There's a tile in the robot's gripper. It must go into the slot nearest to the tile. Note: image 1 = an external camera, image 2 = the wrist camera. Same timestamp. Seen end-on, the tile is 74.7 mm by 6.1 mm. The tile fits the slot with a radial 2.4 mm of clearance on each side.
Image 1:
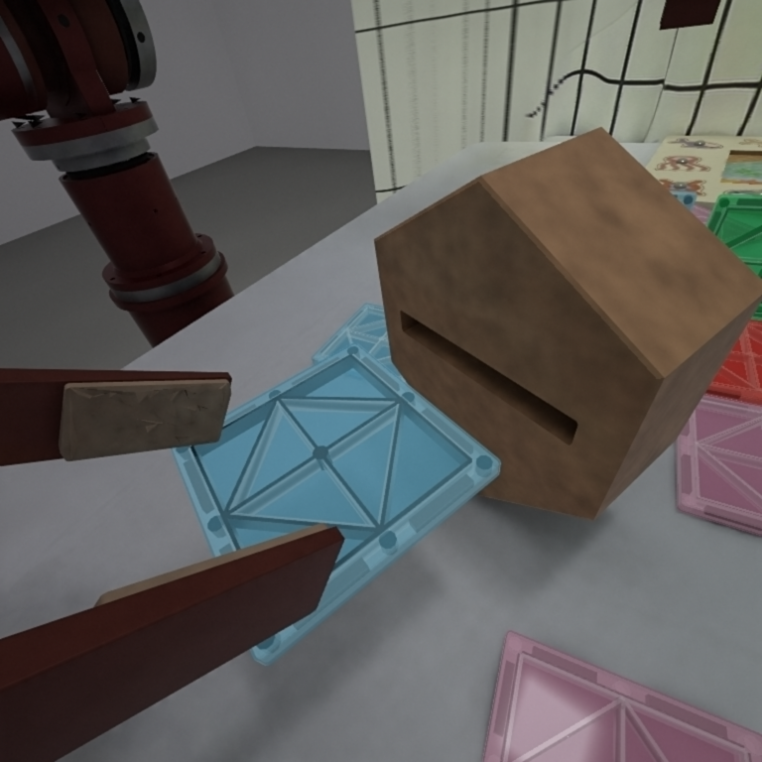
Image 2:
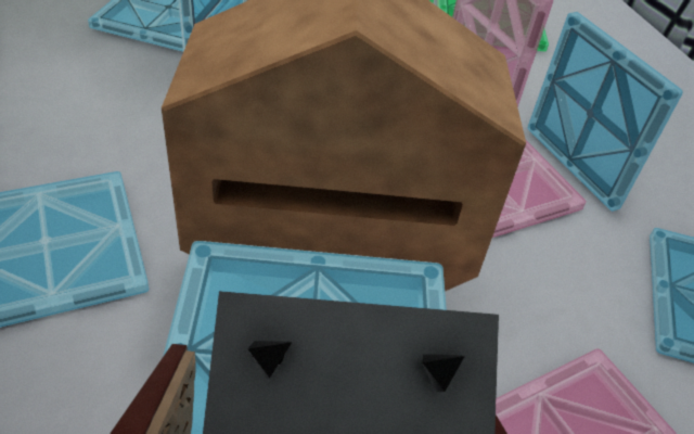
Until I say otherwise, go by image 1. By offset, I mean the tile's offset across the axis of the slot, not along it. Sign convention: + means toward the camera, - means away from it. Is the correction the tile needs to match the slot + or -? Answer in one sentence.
The correction is +.

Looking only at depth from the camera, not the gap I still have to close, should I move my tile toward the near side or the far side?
Toward the near side.
